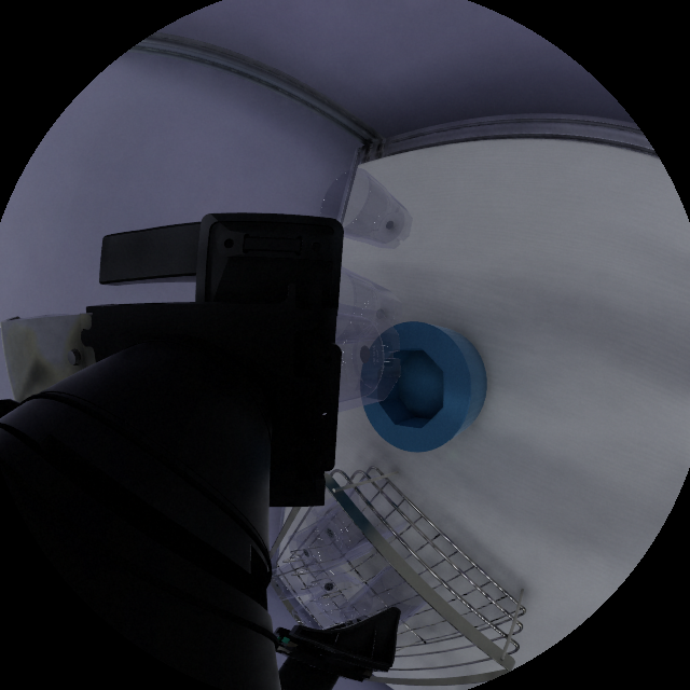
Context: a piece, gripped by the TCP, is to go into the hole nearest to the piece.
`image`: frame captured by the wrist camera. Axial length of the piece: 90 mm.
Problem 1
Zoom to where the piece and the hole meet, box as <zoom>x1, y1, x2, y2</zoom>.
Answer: <zoom>220, 190, 500, 470</zoom>
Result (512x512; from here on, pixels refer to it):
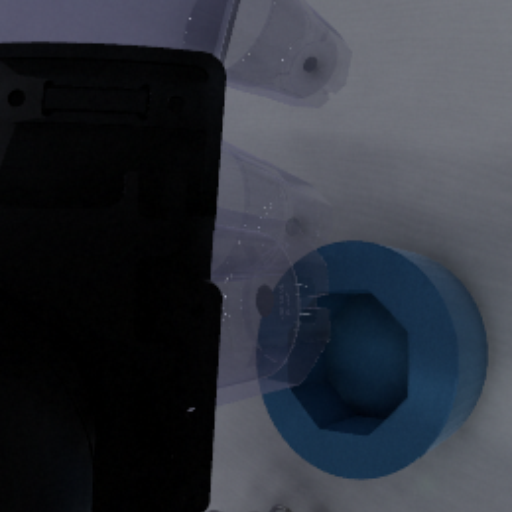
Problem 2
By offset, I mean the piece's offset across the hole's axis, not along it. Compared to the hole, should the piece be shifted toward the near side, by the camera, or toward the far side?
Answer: Toward the far side, 10.5 mm.
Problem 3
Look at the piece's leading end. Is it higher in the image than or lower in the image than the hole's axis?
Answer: higher
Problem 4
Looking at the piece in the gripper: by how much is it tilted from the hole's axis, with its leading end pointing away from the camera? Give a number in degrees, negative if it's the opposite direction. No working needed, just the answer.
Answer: -15
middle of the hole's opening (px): [343, 362]
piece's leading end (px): [279, 304]
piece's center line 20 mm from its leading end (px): [235, 305]
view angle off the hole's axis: 33°
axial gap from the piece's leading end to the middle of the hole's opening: 0.0587 m
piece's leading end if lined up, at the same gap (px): [265, 375]
